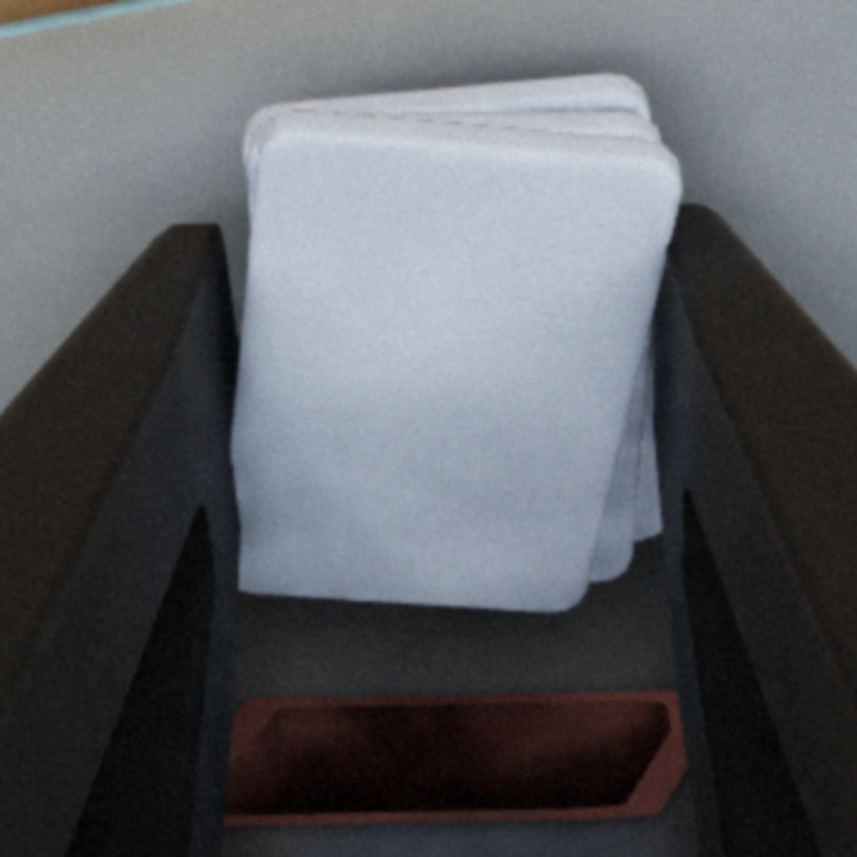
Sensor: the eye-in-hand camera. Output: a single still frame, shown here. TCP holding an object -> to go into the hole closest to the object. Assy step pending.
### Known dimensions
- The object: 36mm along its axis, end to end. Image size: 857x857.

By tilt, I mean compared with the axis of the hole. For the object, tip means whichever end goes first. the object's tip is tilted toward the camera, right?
no
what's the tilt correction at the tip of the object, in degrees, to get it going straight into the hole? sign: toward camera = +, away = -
+5°
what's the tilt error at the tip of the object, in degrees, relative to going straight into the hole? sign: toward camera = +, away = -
-5°
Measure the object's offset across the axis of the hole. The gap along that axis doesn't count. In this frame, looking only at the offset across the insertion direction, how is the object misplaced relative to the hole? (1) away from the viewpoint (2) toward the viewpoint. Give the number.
1
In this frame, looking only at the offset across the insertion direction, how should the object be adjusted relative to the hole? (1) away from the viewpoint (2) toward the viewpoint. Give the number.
2
